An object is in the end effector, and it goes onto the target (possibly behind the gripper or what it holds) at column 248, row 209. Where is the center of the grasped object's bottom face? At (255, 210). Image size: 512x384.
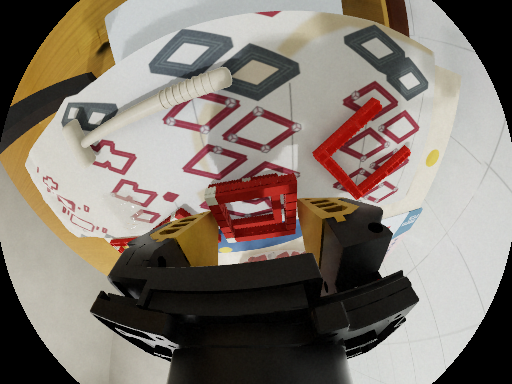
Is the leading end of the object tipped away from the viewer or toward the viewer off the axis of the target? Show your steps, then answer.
Leading end at (255, 210)
10 mm back along its center line: (256, 221)
If it were straight, that would be at (256, 221)
The difference has a component of 0.5 px away from the viewer
At about 0.92 px/mm, that's 0.5 / 0.92 = 0.5 mm
Its rear end leans asin(0.5 / 10) = 3° that way, so its leading end points toward the viewer
Answer: toward
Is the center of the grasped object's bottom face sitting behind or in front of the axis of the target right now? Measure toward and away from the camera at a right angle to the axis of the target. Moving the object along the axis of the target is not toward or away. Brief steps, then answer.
Leading end at (255, 210), target at (248, 209)
Gap along the axis ≈ 18.1 mm
Pushed straight on, it lands at (254, 193)
Its miss has a component of 15.4 px toward the viewer
Scale that way ≈ 0.87 px/mm
Offset = 15.4 / 0.87 = 17.7 mm
Answer: in front
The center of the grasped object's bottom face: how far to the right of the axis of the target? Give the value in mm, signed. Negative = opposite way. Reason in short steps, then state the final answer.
Leading end at (255, 210), target at (248, 209)
Gap along the axis ≈ 18.1 mm
Pushed straight on, it lands at (254, 193)
Its miss has a component of 7.0 px to the right
Scale that way ≈ 1.22 px/mm
Offset = 7.0 / 1.22 = 5.7 mm
Answer: +5.7
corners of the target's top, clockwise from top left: (206, 191), (278, 179), (282, 223), (225, 231)
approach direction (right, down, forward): [-0.05, -0.66, 0.75]
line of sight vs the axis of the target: 47°
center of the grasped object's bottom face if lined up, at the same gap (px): (248, 225)
